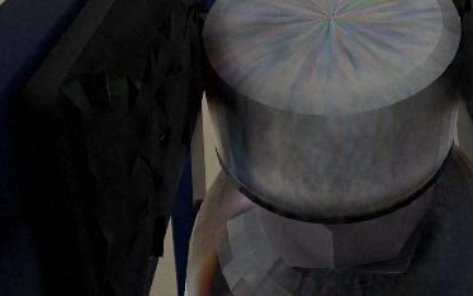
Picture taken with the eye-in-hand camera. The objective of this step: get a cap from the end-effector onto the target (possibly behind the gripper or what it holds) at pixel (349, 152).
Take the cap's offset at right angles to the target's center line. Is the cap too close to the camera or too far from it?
Too close
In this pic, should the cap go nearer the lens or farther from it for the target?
Farther
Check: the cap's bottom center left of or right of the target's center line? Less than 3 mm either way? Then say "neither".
neither
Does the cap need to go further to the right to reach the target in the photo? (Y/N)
Y
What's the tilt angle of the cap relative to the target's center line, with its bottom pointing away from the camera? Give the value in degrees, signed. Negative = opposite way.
-11
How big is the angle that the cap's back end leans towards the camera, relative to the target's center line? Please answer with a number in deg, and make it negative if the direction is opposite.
-11
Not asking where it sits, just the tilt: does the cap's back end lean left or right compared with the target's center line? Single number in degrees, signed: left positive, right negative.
1
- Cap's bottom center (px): (333, 124)
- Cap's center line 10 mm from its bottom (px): (331, 69)
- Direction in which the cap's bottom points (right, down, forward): [0.05, 0.76, 0.64]
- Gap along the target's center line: 1.8 cm
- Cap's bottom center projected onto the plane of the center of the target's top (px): (334, 187)
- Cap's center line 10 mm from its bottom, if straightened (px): (332, 81)
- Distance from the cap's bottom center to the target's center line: 0.6 cm
